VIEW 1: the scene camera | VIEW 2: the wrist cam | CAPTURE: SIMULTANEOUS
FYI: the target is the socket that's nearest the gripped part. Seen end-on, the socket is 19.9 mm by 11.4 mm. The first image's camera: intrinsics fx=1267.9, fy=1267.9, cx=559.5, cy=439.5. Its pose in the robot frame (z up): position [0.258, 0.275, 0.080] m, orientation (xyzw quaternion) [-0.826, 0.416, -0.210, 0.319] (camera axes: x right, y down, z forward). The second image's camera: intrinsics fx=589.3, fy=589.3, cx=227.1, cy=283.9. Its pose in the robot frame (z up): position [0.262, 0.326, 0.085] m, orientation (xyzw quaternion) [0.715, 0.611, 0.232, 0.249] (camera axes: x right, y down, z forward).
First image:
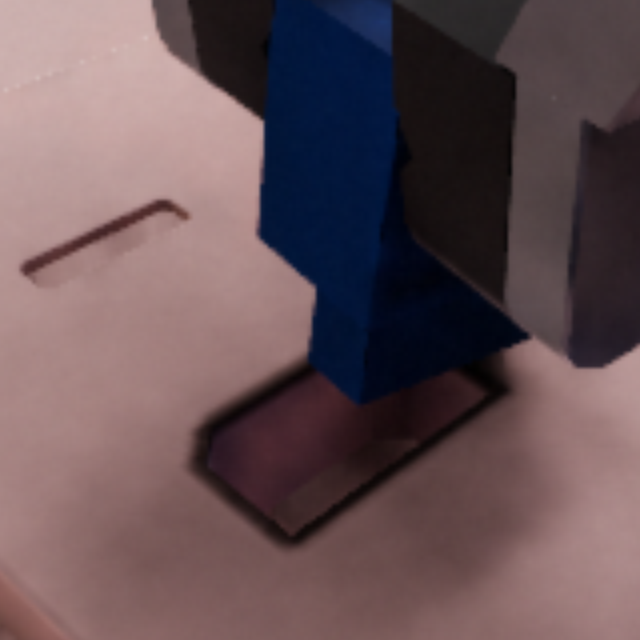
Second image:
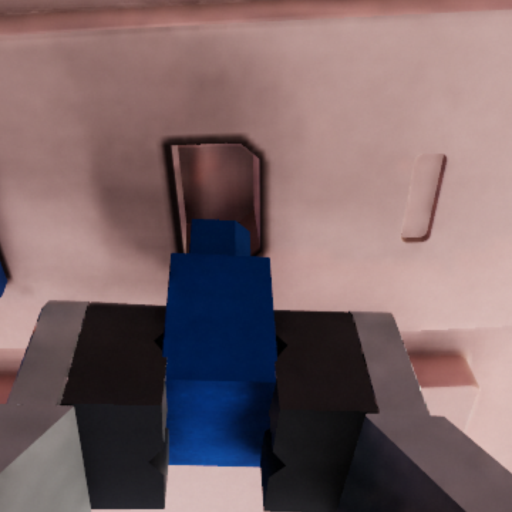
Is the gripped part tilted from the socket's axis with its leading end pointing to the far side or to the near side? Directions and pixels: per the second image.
Near side
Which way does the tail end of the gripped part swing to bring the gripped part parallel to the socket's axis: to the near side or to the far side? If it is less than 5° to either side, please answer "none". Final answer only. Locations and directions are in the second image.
Near side
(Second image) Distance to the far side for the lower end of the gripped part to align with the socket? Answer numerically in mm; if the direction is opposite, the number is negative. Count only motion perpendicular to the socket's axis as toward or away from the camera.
-7
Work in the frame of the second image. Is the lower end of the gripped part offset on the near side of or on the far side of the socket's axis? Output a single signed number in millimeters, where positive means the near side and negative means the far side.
-7
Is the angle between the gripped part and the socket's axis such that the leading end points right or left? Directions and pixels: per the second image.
Right
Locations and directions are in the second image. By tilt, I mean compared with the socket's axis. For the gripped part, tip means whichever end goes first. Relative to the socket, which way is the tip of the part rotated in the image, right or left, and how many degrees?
Right, 2 degrees
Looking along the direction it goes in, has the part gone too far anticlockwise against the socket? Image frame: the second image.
No
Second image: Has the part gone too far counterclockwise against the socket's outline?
No
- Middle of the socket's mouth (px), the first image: (344, 415)
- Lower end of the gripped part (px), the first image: (414, 342)
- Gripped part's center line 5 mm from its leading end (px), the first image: (425, 285)
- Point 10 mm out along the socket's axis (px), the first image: (338, 308)
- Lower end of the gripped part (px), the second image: (219, 262)
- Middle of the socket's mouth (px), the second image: (219, 210)
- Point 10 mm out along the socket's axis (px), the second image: (220, 253)
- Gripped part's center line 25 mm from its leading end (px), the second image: (216, 423)
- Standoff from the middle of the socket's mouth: 3 mm
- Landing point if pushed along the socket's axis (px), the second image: (219, 248)
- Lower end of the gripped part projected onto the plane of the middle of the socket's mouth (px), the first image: (414, 374)
